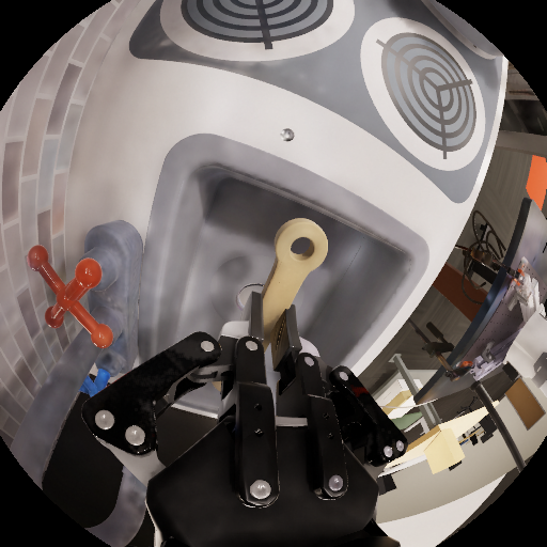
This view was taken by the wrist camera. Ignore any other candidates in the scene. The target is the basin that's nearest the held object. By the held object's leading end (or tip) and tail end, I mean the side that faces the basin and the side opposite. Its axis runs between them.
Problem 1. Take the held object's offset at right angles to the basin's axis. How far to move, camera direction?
24.8 mm away from the camera.

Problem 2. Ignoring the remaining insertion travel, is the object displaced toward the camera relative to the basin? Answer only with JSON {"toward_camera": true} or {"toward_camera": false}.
{"toward_camera": true}

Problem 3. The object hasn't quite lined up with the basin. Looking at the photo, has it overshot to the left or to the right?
It has overshot to the right.

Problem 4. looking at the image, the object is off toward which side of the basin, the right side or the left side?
the right side

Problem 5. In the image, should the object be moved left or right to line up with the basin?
Left
